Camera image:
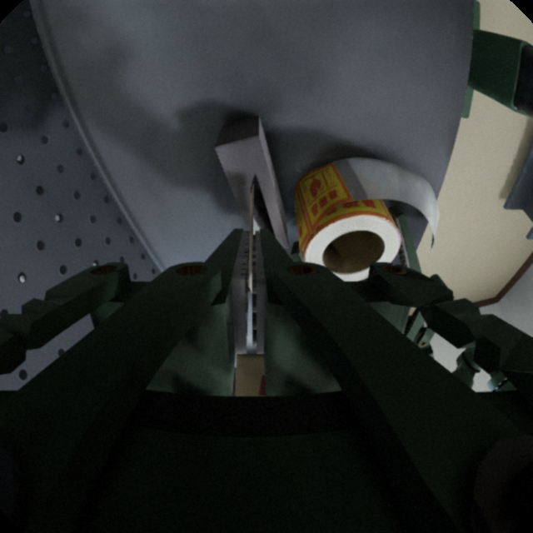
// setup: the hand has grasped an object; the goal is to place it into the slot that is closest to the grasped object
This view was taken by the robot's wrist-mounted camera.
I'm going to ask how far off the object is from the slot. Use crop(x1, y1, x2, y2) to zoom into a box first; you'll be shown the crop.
crop(150, 130, 300, 280)
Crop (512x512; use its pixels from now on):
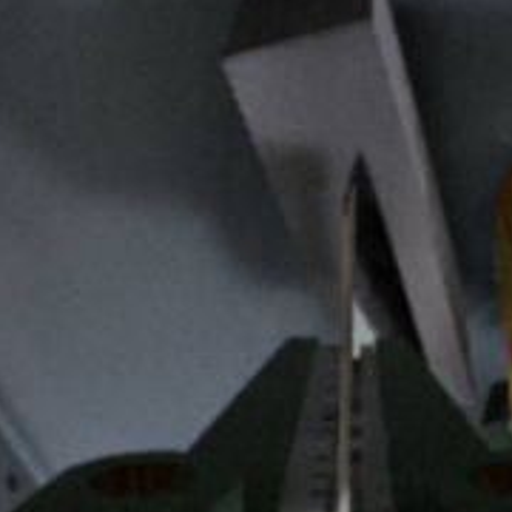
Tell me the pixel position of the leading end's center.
(373, 295)
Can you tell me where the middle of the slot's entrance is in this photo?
(375, 278)
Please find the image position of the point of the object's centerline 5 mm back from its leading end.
(374, 316)
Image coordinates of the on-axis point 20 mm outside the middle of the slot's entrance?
(375, 356)
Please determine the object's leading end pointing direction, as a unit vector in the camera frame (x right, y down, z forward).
[-0.03, -0.84, 0.54]
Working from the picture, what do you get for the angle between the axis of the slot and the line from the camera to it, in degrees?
38.5
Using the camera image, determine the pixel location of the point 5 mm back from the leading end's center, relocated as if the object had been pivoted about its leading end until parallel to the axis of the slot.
(373, 314)
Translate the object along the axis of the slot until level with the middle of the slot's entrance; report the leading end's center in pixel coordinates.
(373, 285)
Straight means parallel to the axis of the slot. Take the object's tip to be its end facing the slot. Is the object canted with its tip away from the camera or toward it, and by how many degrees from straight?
Tip toward the camera, 5.9°
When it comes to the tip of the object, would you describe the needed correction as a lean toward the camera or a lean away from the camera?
Away
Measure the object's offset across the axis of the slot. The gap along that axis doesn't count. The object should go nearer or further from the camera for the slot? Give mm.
Nearer, 1.6 mm.
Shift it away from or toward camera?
Toward
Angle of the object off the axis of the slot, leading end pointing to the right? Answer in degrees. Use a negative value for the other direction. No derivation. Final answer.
-0.4
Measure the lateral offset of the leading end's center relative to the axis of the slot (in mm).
1.7
